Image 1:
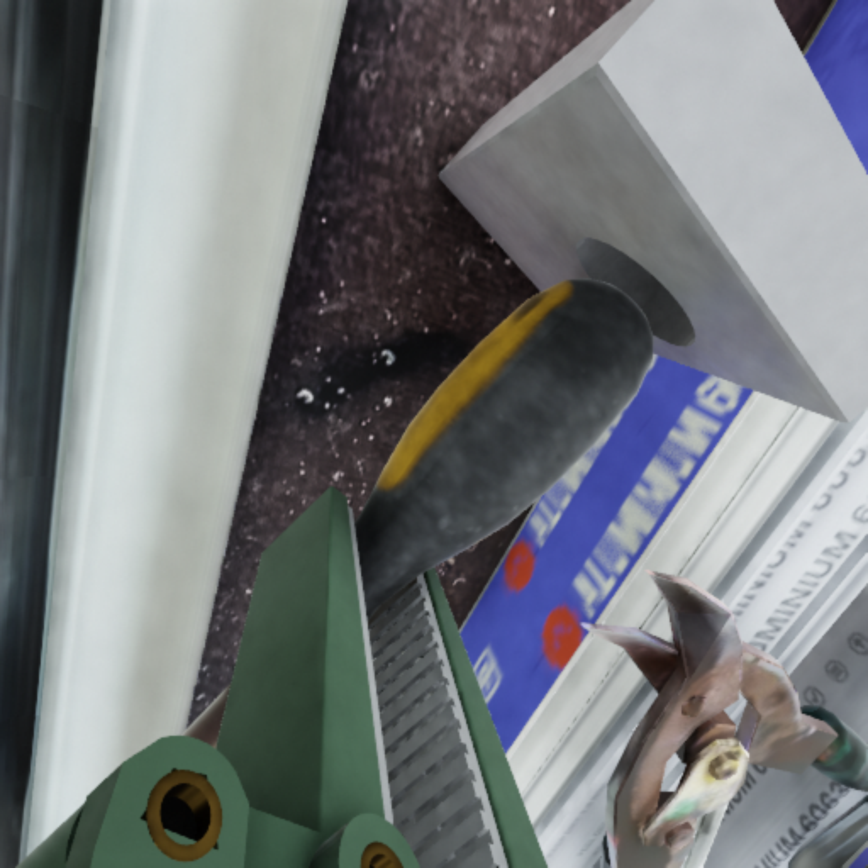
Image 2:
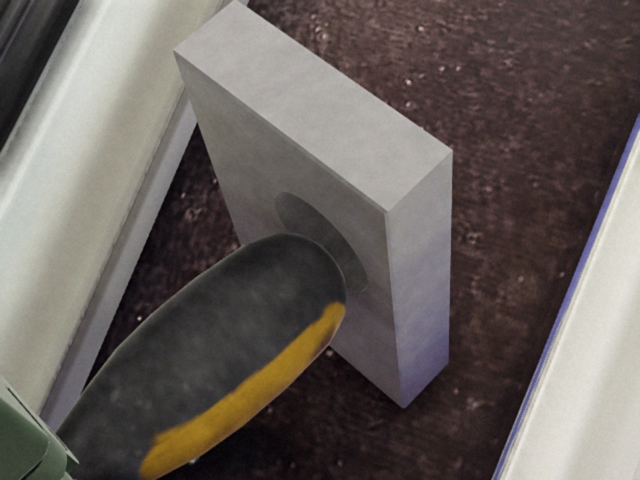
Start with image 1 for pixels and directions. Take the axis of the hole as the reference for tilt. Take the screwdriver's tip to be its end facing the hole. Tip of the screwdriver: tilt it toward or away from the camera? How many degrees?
Toward, 5°
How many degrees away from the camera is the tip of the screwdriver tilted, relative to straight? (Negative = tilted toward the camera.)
5°
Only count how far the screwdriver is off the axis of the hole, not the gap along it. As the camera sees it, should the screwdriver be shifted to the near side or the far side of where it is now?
the near side
